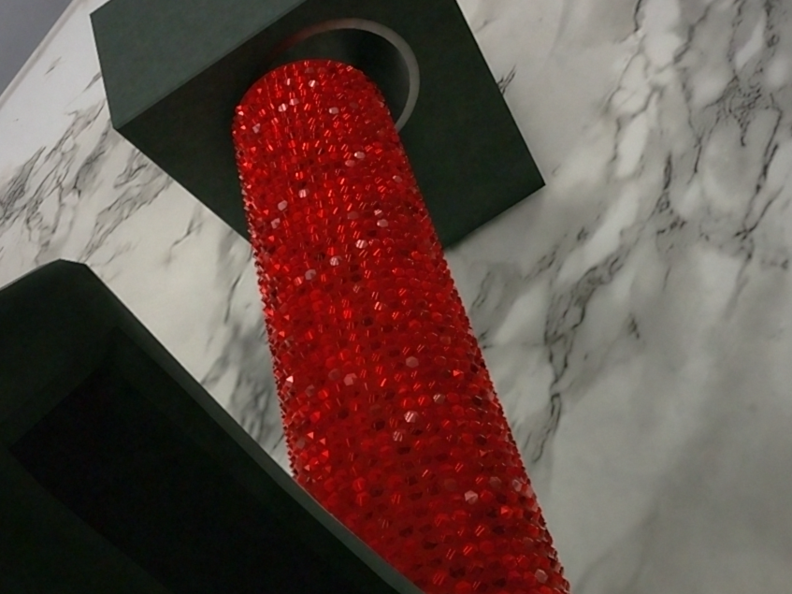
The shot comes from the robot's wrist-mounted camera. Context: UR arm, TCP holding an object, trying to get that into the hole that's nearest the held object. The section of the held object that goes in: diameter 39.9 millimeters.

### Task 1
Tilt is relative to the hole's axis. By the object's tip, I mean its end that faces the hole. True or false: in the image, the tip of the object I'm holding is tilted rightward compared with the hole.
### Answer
True
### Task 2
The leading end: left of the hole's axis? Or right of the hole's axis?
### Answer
left
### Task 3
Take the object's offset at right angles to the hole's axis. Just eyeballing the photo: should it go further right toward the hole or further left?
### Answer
It should go further right.
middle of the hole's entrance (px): [334, 100]
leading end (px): [309, 117]
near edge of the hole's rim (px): [305, 37]
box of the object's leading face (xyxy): [234, 56, 380, 172]
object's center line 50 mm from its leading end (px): [350, 267]
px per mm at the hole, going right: 3.8
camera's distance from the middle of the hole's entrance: 20.4 cm
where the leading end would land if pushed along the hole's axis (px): [305, 110]
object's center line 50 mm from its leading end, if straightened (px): [373, 257]
